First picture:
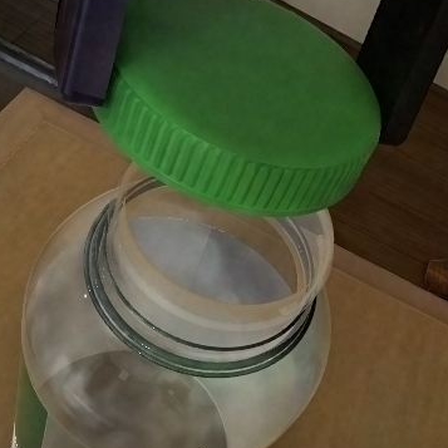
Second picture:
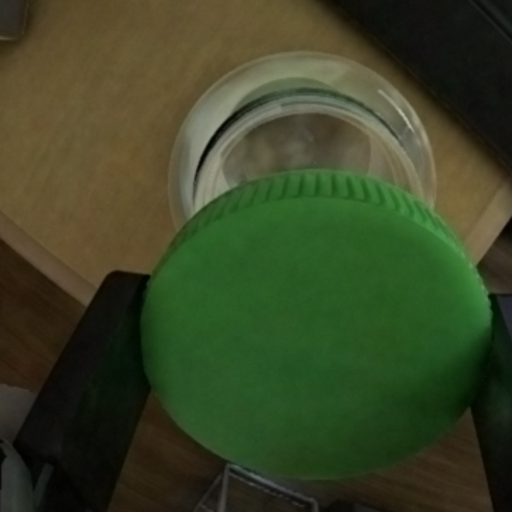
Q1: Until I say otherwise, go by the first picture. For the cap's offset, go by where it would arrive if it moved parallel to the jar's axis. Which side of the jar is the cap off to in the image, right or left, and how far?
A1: Left, 8 mm
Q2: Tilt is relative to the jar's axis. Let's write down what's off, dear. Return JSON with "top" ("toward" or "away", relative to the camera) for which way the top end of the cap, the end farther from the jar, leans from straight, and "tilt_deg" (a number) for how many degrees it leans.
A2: {"top": "away", "tilt_deg": 7}
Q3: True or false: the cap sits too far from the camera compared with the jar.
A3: True
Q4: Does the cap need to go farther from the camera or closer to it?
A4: Closer to the camera, by 14 mm.
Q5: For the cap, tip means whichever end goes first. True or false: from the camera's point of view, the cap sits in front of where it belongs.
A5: False
